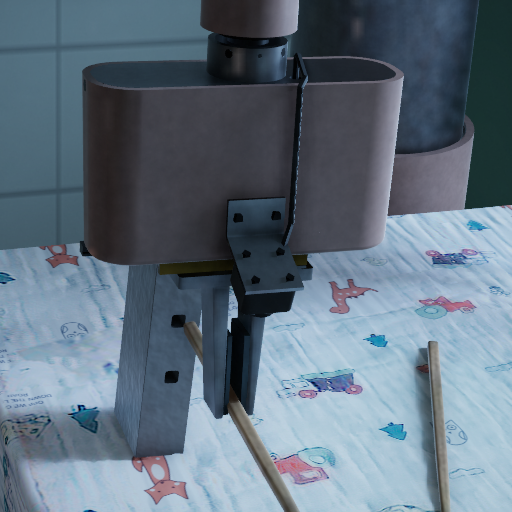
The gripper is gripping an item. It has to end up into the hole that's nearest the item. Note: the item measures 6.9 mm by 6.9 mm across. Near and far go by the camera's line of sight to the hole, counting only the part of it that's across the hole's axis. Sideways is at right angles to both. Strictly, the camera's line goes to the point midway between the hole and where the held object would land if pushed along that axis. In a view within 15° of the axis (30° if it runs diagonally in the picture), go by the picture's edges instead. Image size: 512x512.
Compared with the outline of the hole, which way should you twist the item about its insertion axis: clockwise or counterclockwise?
Twist it clockwise.
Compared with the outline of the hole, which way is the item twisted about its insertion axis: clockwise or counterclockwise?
It's twisted counterclockwise.
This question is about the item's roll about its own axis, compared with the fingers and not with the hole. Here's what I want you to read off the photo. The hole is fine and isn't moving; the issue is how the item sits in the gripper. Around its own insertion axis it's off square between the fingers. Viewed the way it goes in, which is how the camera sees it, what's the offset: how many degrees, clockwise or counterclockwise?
9.1 degrees counterclockwise
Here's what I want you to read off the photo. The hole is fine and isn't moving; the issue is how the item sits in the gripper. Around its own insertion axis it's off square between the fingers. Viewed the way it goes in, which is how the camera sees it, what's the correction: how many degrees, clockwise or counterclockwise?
9.1 degrees clockwise
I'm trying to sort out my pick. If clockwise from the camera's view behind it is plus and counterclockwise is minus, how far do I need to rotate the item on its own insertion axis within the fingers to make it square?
9.1°
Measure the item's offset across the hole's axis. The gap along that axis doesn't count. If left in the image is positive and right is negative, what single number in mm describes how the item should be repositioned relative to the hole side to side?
+3.5 mm
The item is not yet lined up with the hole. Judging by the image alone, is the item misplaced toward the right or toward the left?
Toward the right
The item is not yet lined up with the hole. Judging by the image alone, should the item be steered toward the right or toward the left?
Toward the left
